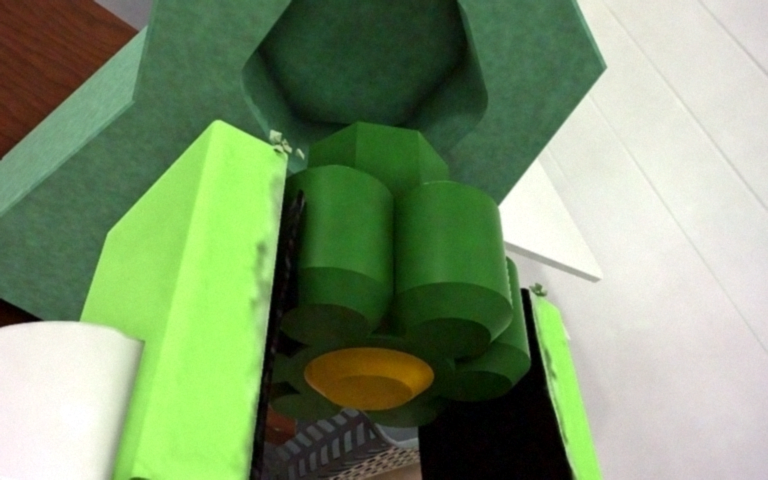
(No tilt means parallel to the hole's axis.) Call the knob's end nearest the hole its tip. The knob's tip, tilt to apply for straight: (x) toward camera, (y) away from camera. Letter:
y
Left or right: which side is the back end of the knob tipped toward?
Left
